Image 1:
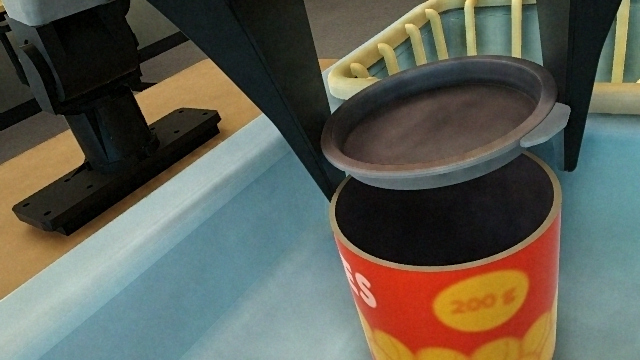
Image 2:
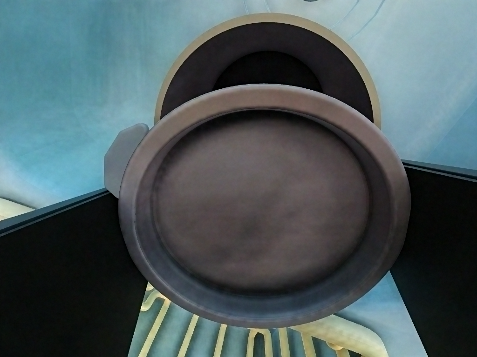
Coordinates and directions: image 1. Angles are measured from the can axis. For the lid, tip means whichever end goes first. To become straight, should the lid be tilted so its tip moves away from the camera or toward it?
It should be tilted so its tip moves toward the camera.
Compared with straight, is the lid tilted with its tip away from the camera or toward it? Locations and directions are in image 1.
It's tilted with its tip away from the camera.
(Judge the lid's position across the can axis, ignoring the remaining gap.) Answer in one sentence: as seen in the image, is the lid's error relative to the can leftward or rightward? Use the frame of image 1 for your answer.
Its error is rightward.
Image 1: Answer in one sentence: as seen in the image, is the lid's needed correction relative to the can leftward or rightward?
Its needed correction is leftward.
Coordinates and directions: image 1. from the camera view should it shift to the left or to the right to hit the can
to the left
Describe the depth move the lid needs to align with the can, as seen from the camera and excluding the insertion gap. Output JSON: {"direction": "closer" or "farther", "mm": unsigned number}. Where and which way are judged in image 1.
{"direction": "closer", "mm": 16}
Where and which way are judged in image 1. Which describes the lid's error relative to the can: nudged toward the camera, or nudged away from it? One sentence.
It's nudged away from the camera.
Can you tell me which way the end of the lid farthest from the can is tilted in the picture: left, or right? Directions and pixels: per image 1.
Left
